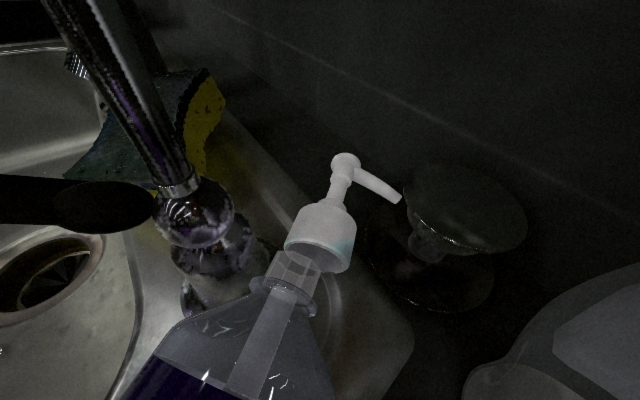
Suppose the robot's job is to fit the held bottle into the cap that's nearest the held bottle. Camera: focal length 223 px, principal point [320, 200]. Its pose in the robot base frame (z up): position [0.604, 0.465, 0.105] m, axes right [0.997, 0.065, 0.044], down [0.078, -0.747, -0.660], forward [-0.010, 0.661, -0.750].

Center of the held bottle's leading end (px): [297, 264]
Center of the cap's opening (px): [314, 258]
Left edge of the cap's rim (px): [287, 248]
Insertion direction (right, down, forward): [0.29, -0.75, 0.60]
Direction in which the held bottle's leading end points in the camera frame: [0.31, -0.68, 0.67]
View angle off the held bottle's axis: 65 degrees
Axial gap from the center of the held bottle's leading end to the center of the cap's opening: 2.1 mm
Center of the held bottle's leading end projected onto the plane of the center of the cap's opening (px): [299, 259]
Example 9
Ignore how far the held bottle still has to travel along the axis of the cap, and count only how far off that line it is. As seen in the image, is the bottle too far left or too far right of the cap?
Too far left
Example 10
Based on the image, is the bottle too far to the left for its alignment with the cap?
Yes
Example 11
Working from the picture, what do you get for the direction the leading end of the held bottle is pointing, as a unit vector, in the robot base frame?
[0.25, 0.97, -0.04]
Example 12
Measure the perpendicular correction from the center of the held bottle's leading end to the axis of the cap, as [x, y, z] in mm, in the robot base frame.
[5.9, -1.7, 5.7]
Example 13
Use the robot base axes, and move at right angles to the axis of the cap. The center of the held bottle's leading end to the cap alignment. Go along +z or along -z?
+z
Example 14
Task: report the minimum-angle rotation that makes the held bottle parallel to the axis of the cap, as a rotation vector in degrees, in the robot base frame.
[5, -1, 2]
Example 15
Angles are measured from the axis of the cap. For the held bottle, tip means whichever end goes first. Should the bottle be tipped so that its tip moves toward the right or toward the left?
Its tip should move toward the left.
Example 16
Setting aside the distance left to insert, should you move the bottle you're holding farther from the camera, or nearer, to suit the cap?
Nearer
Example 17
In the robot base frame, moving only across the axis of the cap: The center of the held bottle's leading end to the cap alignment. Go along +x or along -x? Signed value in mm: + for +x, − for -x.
5.9
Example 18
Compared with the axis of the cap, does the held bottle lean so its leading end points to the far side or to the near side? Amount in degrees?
5 degrees to the far side
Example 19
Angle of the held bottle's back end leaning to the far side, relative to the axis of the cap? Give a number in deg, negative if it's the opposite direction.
-5
